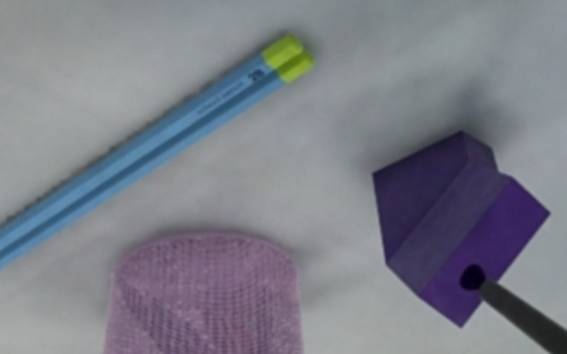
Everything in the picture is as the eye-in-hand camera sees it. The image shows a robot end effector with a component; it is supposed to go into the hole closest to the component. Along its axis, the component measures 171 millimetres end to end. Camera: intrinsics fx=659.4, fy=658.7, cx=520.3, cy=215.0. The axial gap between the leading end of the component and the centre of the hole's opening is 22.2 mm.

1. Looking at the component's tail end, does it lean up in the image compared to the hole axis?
yes

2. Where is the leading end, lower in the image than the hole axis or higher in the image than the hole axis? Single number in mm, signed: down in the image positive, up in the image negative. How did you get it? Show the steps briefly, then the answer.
Leading end at [489, 290], hole at [473, 278]
Gap along the axis ≈ 22.2 mm
Pushed straight in, it lands at [463, 271]
Its miss has a component of 8.6 px up in the image
Scale that way ≈ 2.7 px/mm
Offset = 8.6 / 2.7 = 3.2 mm
Answer: -3.2

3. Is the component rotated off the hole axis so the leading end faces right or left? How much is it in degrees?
6 degrees right
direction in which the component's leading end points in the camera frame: [-0.36, -0.12, 0.93]
